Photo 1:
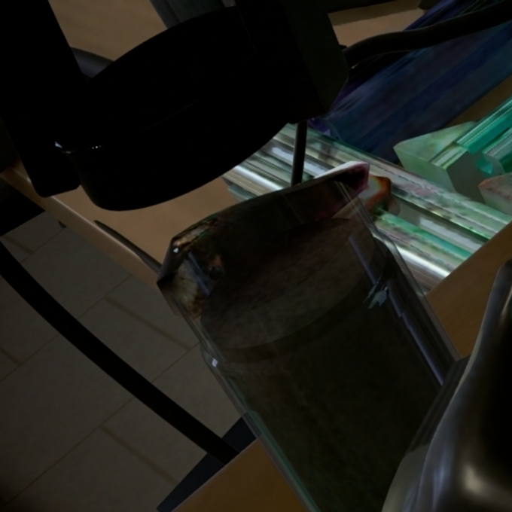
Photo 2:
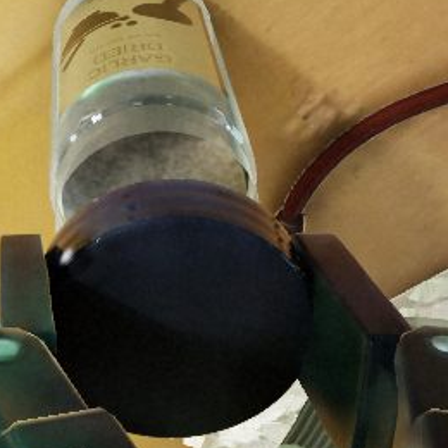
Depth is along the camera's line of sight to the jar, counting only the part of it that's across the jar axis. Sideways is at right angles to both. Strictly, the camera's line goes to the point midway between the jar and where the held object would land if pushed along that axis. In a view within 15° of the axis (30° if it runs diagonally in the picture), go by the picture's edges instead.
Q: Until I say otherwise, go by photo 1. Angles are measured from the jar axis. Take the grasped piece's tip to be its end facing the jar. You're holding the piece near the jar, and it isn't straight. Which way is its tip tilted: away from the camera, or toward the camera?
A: toward
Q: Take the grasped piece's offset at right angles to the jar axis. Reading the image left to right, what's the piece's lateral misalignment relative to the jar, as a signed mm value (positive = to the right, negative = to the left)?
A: +0.8 mm
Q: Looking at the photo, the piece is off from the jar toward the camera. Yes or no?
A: No
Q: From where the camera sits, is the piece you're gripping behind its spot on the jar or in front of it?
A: Behind
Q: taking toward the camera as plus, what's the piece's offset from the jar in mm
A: -1.7 mm
